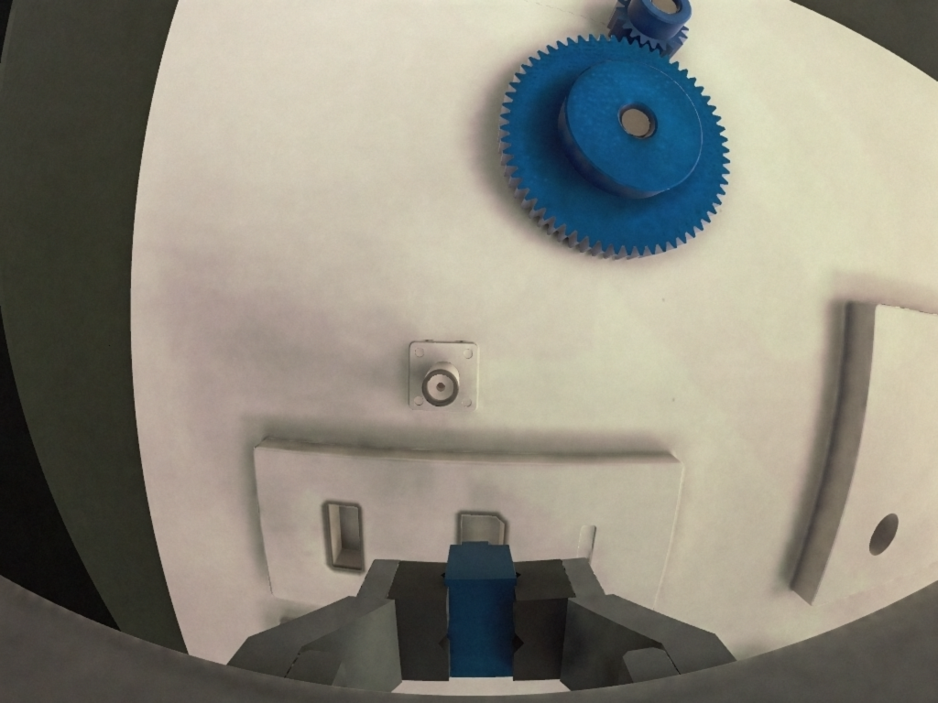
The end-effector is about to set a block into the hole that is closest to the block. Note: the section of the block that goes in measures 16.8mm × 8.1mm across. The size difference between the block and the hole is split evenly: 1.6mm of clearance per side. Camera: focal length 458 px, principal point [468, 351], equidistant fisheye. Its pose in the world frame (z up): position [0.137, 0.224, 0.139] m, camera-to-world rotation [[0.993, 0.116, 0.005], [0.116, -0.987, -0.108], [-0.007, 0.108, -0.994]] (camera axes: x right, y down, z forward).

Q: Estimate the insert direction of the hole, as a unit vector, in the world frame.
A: [0.00, 0.00, -1.00]
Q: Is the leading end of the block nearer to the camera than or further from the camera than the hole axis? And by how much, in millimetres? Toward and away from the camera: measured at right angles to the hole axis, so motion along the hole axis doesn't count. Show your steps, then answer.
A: Leading end at [480, 574], hole at [481, 548]
Gap along the axis ≈ 19.4 mm
Pushed straight in, it lands at [479, 534]
Its miss has a component of 14.1 px nearer to the camera
Scale that way ≈ 3.2 px/mm
Offset = 14.1 / 3.2 = 4.4 mm
Final answer: 4.4 mm nearer
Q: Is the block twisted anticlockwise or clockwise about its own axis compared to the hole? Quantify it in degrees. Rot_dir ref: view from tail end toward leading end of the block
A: 3° anticlockwise
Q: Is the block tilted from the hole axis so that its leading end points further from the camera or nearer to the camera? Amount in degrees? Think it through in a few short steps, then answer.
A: If it were straight, the block would be seen about 34° from end-on
It's seen about 24° from end-on
Its tail end leans 34 - 24 = 10° nearer to the camera, so its leading end points further from the camera
Final answer: 10° further
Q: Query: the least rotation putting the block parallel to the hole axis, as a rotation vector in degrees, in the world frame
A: [10, 1, 0]
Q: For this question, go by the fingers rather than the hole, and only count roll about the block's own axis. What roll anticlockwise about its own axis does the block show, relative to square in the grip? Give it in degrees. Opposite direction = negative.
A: 1
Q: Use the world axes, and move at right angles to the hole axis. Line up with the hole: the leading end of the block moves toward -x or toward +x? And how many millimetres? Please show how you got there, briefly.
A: Move to the right ≈ 0.6 mm, along [0.99, 0.15, 0.00]
Move further from the camera ≈ 4.4 mm, along [0.15, -0.99, 0.00]
x: 0.6 × 0.99 + 4.4 × 0.15 = 1.3 mm
Final answer: 1.3 mm +x
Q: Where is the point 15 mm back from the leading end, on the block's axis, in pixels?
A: [481, 604]
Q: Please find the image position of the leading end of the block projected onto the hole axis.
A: [483, 590]
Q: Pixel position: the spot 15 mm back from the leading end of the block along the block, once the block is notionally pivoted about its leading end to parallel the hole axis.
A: [481, 615]
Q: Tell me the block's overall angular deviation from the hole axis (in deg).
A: 10
